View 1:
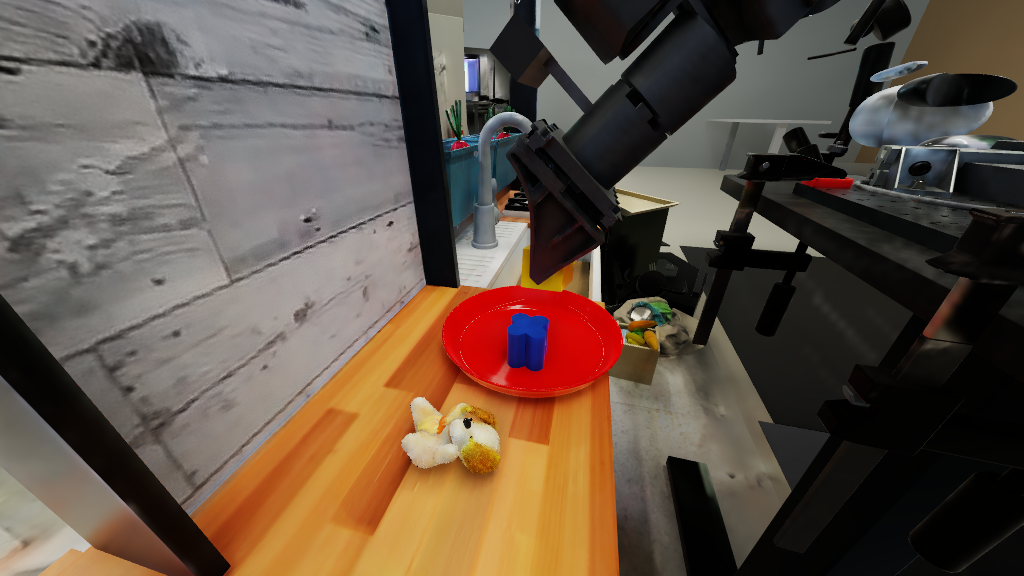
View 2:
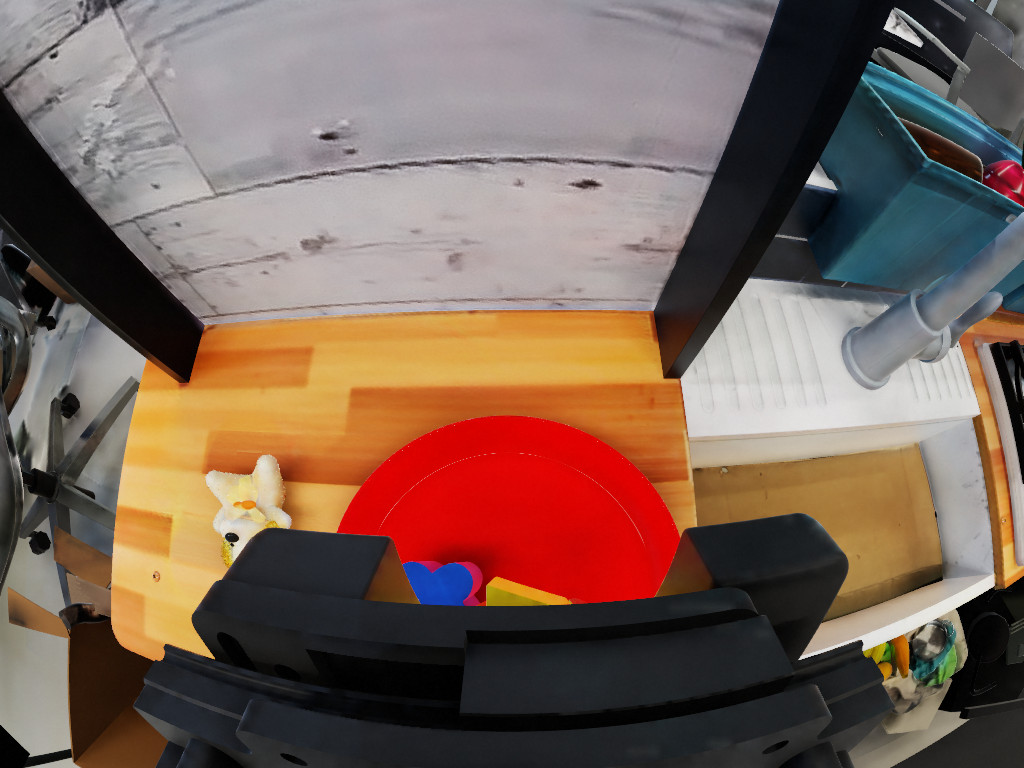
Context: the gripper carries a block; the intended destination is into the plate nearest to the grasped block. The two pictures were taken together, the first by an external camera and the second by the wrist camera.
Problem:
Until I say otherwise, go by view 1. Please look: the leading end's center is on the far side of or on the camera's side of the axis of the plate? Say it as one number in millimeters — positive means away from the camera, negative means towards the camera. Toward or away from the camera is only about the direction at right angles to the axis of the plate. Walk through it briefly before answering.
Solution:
Leading end at (547, 283), plate at (531, 325)
Gap along the axis ≈ 44.3 mm
Pushed straight in, it lands at (544, 321)
Its miss has a component of 5.0 px away from the camera
Scale that way ≈ 0.53 px/mm
Offset = 5.0 / 0.53 = 9.4 mm
Answer: +9.4
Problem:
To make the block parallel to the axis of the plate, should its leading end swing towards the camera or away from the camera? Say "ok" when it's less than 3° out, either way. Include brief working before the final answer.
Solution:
If it were straight, the block would be seen about 63° from end-on
It's seen about 62° from end-on
Its tail end leans 63 - 62 = 1° towards the camera, so its leading end points away from the camera
Answer: ok
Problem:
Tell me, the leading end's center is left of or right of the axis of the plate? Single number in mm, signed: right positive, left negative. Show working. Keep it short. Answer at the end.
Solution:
Leading end at (547, 283), plate at (531, 325)
Gap along the axis ≈ 44.3 mm
Pushed straight in, it lands at (544, 321)
Its miss has a component of 13.1 px right
Scale that way ≈ 0.96 px/mm
Offset = 13.1 / 0.96 = 13.6 mm
Answer: +13.6
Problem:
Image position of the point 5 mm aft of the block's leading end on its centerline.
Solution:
(547, 279)
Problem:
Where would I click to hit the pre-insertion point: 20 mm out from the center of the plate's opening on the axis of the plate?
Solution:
(532, 308)
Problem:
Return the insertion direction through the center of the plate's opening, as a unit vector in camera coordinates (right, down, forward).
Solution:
[-0.01, 0.88, 0.47]
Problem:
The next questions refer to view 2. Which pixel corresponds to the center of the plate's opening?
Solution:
(505, 595)
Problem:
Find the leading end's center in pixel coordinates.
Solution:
(531, 635)
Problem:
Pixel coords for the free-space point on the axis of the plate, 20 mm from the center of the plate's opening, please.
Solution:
(504, 599)
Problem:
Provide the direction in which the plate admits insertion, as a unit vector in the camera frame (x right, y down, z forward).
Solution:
[0.01, 0.37, 0.93]
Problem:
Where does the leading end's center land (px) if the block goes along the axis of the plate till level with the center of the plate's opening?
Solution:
(529, 619)
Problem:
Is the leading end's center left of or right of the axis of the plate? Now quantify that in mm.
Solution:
right, 11.1 mm
